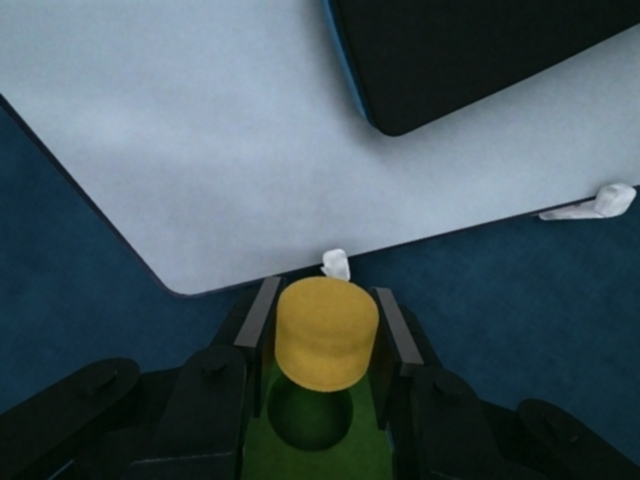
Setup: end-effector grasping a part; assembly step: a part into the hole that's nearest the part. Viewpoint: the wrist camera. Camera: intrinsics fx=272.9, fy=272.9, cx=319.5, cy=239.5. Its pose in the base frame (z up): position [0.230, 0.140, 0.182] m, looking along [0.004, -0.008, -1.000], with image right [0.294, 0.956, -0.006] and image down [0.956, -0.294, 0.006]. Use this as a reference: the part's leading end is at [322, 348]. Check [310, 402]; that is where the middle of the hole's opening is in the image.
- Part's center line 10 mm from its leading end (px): [325, 325]
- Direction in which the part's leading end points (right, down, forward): [-0.10, 0.90, 0.43]
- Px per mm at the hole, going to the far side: 2.5
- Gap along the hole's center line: 3.31 cm
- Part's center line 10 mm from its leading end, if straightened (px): [326, 325]
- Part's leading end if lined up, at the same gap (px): [322, 340]
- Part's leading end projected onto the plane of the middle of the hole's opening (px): [310, 411]

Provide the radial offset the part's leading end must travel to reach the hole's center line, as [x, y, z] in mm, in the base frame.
[-1.4, 0.4, -3.1]

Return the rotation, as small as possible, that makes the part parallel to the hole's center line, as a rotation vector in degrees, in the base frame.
[0, 1, -1]

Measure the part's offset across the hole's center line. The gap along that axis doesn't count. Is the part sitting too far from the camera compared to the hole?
No

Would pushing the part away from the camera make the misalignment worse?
No

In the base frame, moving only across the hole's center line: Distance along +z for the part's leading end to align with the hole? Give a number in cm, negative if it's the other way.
-0.31

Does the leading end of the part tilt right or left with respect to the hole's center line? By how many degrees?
1.7° right
